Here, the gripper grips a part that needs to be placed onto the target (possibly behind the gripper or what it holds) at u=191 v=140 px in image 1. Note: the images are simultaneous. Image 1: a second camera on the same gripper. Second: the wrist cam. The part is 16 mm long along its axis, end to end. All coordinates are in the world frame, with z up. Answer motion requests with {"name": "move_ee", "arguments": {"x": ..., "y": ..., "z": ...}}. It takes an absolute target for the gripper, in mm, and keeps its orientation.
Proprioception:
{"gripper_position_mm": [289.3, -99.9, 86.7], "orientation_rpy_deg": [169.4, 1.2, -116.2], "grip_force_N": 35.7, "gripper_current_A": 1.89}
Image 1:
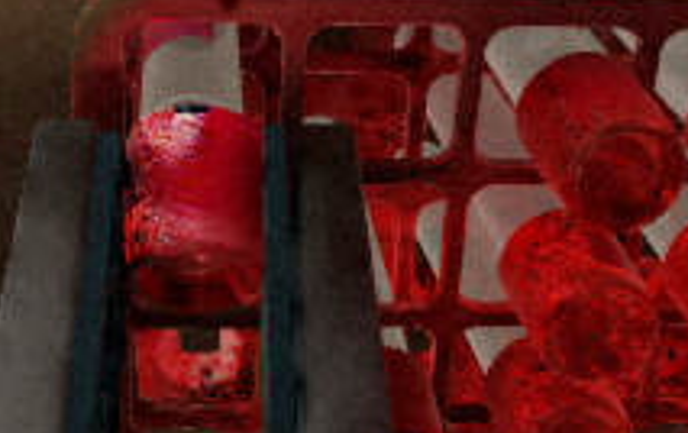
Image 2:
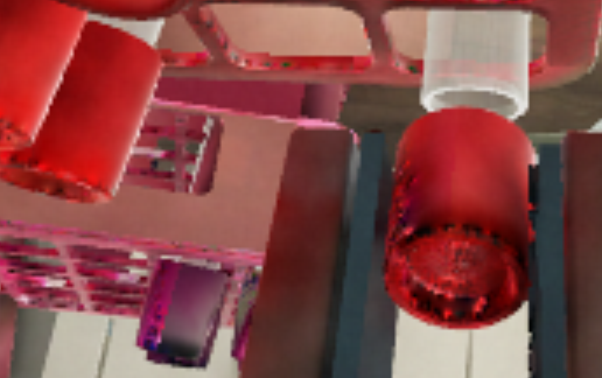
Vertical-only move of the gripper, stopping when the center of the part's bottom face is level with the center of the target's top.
{"name": "move_ee", "arguments": {"x": 289.3, "y": -99.9, "z": 81.8}}
